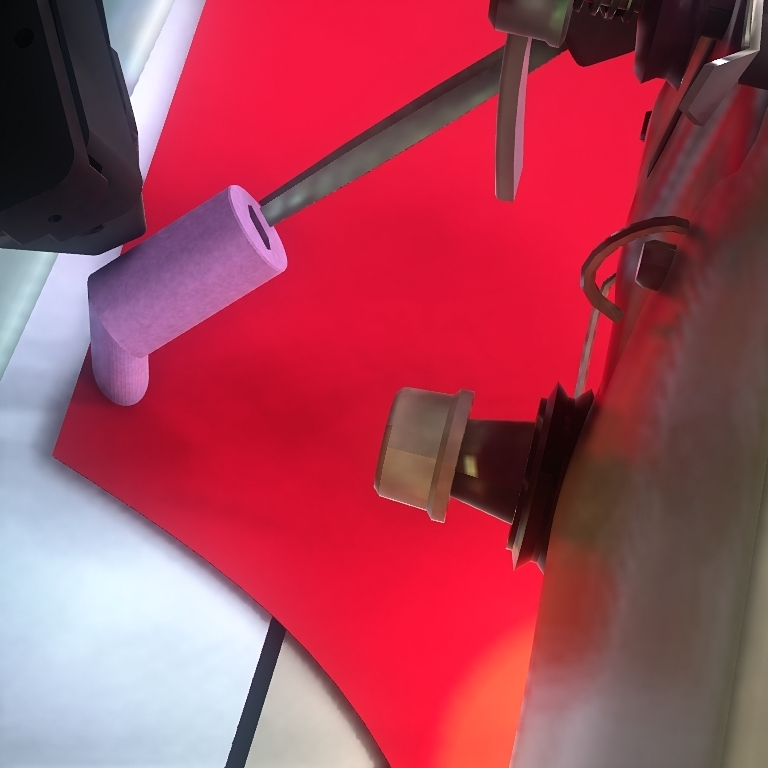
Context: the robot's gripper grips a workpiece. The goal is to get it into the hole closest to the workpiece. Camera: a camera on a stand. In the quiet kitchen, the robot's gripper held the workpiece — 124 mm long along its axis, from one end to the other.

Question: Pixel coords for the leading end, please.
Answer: (263, 215)
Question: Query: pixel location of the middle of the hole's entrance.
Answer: (259, 227)
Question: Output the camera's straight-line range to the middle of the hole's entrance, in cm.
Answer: 42.1 cm
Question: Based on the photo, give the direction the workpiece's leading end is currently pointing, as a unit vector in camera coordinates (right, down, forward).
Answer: [-0.85, 0.51, 0.12]
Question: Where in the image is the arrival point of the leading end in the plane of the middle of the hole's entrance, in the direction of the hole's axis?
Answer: (256, 219)
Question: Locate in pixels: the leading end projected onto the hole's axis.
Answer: (266, 222)
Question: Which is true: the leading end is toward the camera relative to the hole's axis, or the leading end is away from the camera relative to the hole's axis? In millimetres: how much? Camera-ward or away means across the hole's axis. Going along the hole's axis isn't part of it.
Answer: 1.6 mm away
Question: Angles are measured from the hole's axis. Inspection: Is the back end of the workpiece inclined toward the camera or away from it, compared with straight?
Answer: The back end is inclined 8° away from the camera.
